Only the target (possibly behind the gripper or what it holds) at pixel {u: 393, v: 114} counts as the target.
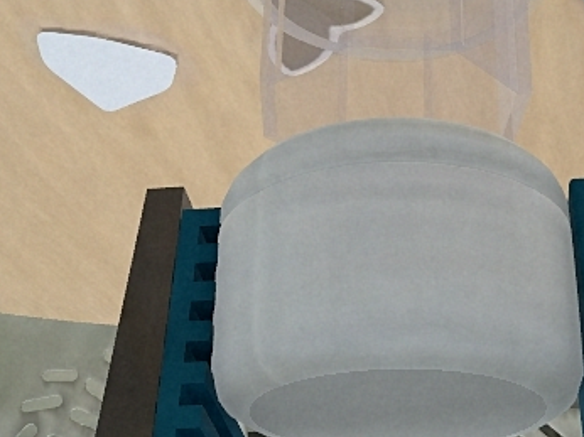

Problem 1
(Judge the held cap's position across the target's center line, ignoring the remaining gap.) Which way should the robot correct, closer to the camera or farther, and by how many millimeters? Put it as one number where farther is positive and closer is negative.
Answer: -2 mm
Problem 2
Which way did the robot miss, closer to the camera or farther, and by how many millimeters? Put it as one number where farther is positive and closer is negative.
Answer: +2 mm
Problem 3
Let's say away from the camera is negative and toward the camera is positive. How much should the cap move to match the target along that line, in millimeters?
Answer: +2 mm
